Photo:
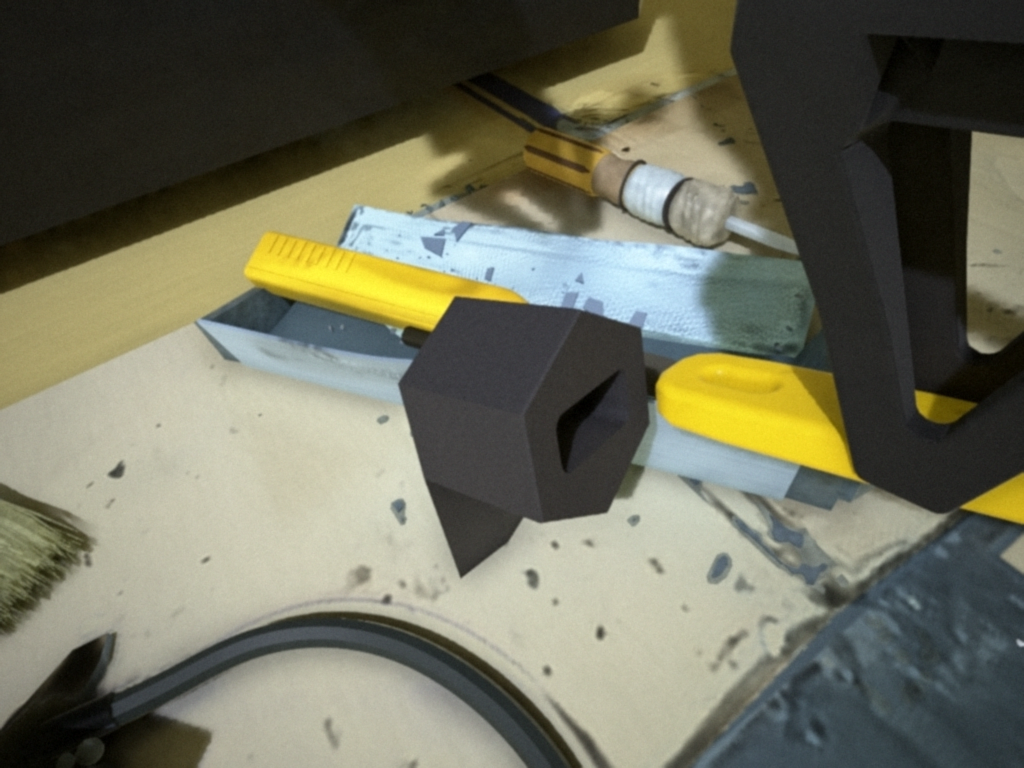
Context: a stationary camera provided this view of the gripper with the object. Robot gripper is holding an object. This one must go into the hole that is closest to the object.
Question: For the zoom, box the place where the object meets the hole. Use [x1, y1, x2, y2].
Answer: [504, 120, 1024, 640]
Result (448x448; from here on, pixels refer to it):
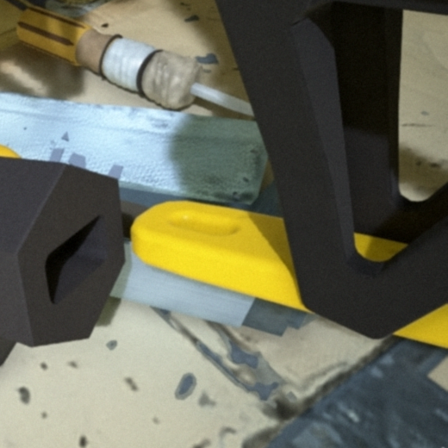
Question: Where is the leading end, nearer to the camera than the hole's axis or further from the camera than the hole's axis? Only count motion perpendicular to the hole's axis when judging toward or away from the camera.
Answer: further
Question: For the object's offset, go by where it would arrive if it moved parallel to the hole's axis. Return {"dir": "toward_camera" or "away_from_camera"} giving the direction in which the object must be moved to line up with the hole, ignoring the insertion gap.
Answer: {"dir": "toward_camera"}
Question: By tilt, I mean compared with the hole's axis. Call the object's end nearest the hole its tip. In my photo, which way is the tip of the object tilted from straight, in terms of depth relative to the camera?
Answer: Away from the camera
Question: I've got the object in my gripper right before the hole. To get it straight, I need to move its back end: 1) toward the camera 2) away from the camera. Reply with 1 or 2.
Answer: 2
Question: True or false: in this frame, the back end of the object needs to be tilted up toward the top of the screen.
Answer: True
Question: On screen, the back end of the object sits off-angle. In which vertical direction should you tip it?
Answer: Up
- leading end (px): (143, 225)
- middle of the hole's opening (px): (78, 258)
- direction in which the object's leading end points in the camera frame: [-0.68, -0.21, 0.71]
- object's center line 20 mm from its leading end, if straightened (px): (216, 238)
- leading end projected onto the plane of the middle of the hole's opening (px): (113, 220)
